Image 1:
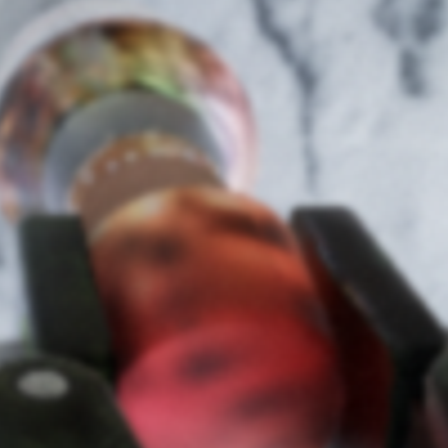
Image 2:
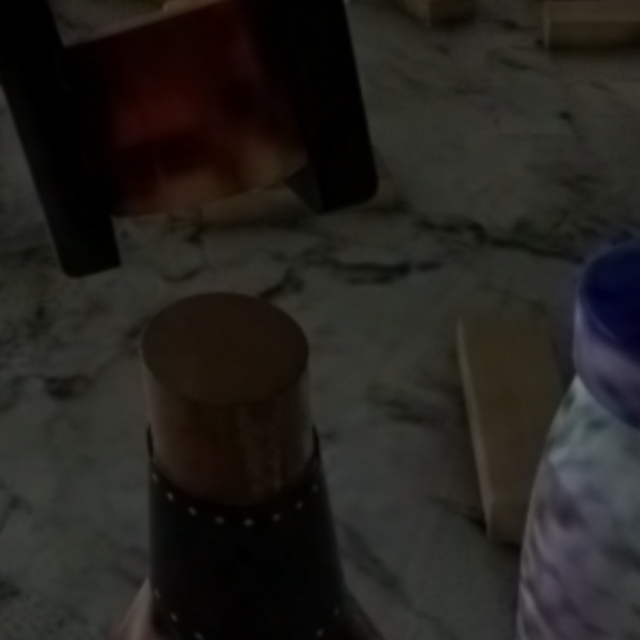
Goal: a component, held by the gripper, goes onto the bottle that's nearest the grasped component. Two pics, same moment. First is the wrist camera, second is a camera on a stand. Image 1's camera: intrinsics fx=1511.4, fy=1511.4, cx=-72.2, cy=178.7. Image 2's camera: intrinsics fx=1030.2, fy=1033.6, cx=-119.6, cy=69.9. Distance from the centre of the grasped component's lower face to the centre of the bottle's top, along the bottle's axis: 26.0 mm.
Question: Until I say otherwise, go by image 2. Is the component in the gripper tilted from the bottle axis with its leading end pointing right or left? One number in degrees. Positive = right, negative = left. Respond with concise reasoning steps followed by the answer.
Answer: Leading end at (201, 181)
20 mm back along its center line: (151, 23)
If it were straight, that would be at (186, 33)
The difference has a component of 34.8 px left
At about 8.93 px/mm, that's 34.8 / 8.93 = 3.9 mm
Its rear end leans asin(3.9 / 20) = 11° that way, so its leading end points right
So: 11
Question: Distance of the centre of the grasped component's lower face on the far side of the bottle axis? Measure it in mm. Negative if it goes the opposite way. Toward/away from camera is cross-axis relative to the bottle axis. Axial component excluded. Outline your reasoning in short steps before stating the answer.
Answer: Image 2: leading end at (201, 181), bottle at (221, 344)
Image 1: leading end at (184, 283), bottle at (158, 237)
Let g be the gap along the axis, d the offset away from image 2's camera, and s the offset to the right in image 2
s ≈ -0.5 mm
In image 2 it looks 19.0 mm out along the axis: 0.73 g + 0.68 d = 19.0
In image 1 it looks 0.5 mm across the axis (right is positive): -0.61 d - 0.79 s = 0.5
Solving: g = 26.2 mm, d = -0.2 mm
So: -0.2
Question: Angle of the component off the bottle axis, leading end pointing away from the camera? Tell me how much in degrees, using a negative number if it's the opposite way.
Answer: -23
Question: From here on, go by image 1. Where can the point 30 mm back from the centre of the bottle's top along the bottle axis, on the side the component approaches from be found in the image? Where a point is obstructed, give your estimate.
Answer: (182, 292)
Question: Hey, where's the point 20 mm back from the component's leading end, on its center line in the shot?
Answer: (221, 407)
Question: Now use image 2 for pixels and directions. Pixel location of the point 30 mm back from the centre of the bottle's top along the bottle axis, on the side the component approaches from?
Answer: (202, 152)
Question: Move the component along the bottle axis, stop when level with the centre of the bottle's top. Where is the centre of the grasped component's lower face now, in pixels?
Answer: (217, 345)
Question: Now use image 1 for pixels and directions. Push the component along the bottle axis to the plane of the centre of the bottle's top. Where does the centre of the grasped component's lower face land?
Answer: (163, 237)
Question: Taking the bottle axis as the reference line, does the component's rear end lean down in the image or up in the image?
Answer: Down
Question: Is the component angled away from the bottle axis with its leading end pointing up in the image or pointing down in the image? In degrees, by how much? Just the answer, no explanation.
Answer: Up, 24 degrees
